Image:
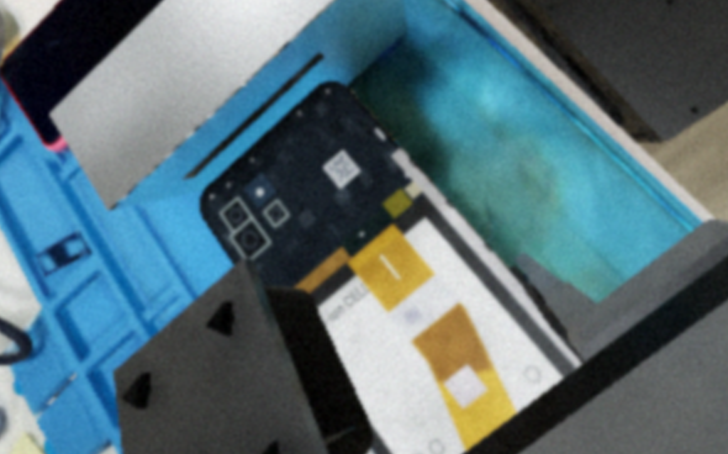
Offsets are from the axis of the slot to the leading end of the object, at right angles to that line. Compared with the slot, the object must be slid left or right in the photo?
Right

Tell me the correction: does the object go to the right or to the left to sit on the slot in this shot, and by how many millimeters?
To the right, 1.6 millimeters
